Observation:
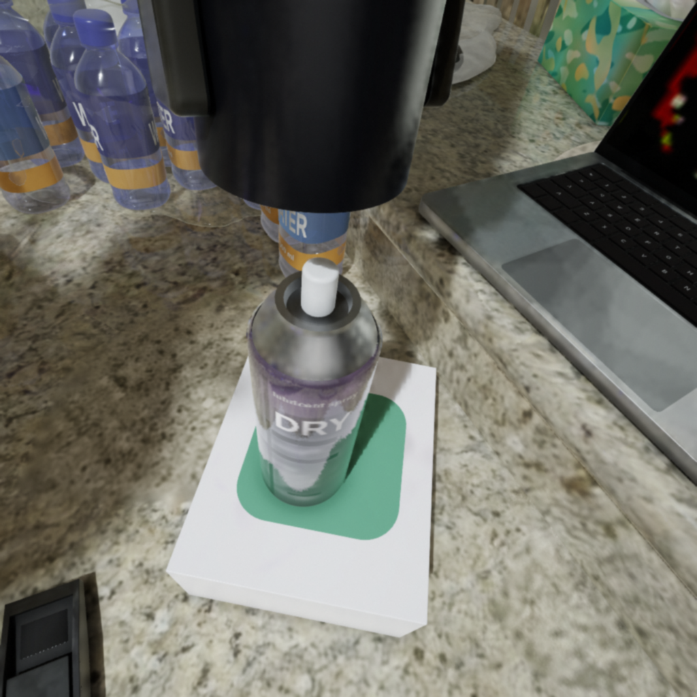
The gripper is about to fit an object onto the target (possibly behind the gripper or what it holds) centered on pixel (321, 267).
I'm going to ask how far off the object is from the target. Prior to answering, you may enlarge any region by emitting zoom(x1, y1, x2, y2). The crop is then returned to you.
zoom(90, 0, 520, 430)
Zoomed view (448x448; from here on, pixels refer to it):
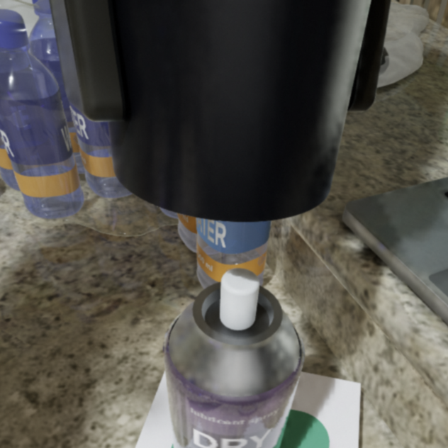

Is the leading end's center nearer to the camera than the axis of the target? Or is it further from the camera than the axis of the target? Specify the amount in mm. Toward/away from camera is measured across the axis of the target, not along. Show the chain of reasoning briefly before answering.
Leading end at [225, 170], target at [240, 278]
Gap along the axis ≈ 36.5 mm
Pushed straight on, it lands at [220, 284]
Its miss has a component of 6.7 px nearer to the camera
Scale that way ≈ 2.22 px/mm
Offset = 6.7 / 2.22 = 3.0 mm
Answer: nearer, 3.0 mm

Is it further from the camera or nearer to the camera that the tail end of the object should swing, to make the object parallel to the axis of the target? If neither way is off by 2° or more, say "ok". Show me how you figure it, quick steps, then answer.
Leading end at [225, 170]
30 mm back along its center line: [233, 15]
If it were straight, that would be at [231, 20]
The difference has a component of 6.3 px further from the camera
At about 1.68 px/mm, that's 6.3 / 1.68 = 3.8 mm
Its tail end leans asin(3.8 / 30) = 7° that way, so its leading end points nearer to the camera
Answer: nearer

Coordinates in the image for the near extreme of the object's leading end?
[219, 221]

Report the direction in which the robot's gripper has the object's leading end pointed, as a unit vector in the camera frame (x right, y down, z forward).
[-0.12, 0.71, 0.70]
